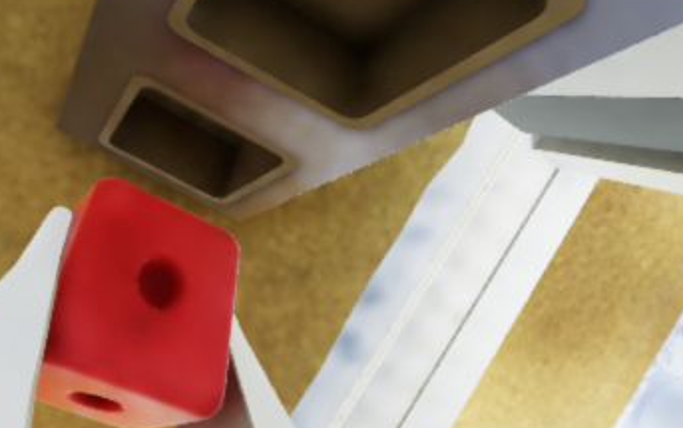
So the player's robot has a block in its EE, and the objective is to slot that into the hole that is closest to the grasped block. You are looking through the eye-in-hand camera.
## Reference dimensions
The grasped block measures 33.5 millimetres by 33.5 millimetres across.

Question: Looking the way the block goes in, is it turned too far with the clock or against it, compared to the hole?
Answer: With it

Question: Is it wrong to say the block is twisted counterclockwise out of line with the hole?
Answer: Yes

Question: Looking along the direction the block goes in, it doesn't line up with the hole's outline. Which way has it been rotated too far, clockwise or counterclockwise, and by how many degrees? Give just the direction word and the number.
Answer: clockwise 5

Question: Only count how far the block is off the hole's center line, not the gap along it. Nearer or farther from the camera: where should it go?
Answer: farther

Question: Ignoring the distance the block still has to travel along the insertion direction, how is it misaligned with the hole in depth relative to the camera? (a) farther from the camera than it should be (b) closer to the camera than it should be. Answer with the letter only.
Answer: b

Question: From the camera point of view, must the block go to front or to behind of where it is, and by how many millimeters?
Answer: To behind, 6.4 mm

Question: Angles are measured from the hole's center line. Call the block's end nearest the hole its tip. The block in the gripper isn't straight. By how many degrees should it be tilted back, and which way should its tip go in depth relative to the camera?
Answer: 13°, tip toward the camera

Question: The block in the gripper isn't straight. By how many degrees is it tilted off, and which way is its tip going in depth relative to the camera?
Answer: 13°, tip away from the camera

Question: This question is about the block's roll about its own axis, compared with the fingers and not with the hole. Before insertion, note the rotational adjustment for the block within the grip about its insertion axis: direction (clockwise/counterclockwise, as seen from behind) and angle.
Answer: Clockwise, 3°

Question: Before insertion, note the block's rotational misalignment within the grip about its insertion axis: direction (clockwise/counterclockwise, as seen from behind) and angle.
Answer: Counterclockwise, 3°

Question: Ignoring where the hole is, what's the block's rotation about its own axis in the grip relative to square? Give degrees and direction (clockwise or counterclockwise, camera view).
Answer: 3° counterclockwise

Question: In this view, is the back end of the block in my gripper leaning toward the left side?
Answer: No

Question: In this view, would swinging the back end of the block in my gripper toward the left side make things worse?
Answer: No

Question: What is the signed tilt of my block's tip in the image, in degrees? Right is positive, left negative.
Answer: -6°

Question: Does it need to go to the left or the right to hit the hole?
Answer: right
